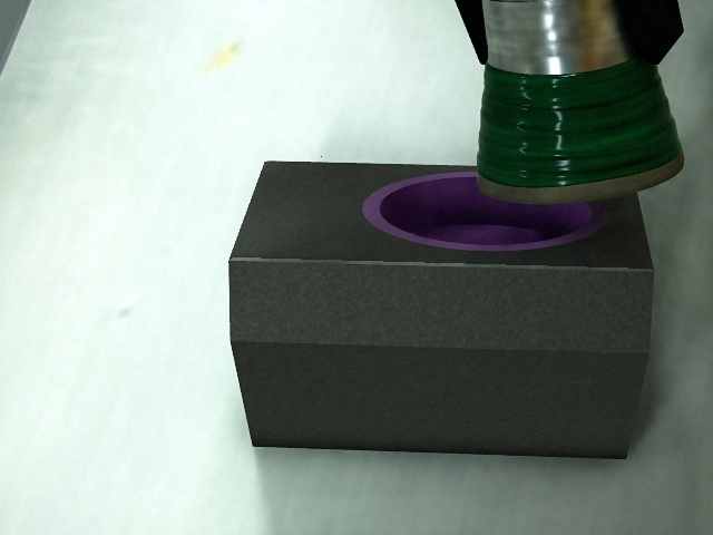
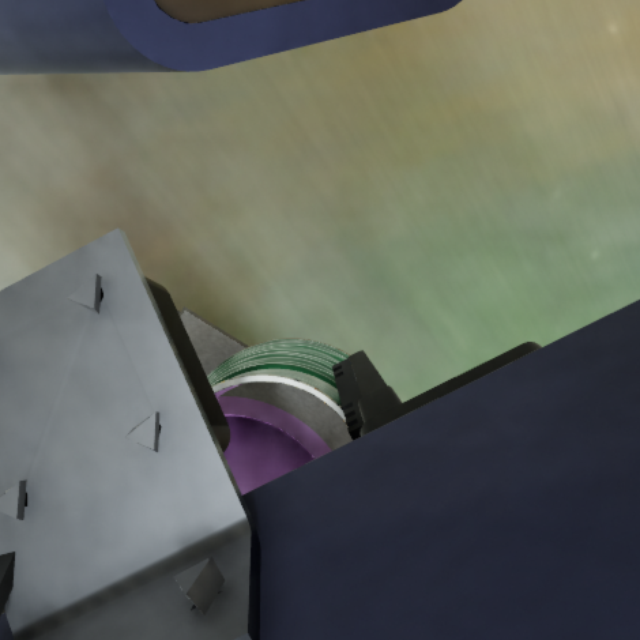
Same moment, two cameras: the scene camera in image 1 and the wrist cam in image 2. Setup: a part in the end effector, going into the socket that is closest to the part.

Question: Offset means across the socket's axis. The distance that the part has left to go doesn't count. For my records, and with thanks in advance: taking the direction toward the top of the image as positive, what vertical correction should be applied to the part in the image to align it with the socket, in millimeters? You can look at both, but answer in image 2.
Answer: -19.9 mm
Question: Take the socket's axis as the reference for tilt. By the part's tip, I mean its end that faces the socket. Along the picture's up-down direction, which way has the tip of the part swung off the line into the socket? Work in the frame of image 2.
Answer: Upward
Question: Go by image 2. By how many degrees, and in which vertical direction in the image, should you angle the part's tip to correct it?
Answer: 5.9° down
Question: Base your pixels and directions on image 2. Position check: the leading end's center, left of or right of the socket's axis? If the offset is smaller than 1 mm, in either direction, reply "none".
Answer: right
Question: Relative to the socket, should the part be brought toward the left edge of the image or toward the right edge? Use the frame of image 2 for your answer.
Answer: It should be brought toward the left edge.
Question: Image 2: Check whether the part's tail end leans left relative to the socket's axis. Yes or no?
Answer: yes
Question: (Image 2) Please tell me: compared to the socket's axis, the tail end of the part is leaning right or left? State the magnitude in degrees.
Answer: 6.1 degrees left
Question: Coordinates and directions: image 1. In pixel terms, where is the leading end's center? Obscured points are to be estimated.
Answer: [580, 174]
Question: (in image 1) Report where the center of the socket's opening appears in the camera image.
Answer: [485, 209]
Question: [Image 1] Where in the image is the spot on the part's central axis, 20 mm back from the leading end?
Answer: [573, 104]
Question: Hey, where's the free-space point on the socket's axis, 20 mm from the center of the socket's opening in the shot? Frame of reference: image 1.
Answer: [487, 141]
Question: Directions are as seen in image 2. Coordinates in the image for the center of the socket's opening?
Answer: [225, 531]
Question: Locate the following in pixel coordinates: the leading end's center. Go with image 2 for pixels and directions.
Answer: [292, 453]
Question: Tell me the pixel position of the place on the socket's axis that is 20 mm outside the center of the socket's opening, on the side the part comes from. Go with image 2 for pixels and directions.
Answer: [219, 540]
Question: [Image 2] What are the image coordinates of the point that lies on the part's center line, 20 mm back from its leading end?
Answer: [283, 464]
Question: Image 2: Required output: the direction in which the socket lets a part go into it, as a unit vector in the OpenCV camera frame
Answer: [0.03, 0.21, 0.98]
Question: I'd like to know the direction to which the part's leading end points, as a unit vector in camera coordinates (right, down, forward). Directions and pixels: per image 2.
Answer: [0.14, 0.10, 0.99]
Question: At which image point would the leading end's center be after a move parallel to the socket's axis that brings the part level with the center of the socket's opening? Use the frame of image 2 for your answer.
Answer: [292, 452]
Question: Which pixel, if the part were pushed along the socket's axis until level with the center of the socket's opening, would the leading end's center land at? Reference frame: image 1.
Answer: [578, 216]
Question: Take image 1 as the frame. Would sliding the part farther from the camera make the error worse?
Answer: No
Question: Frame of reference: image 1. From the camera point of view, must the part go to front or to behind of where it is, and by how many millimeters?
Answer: To behind, 3.7 mm
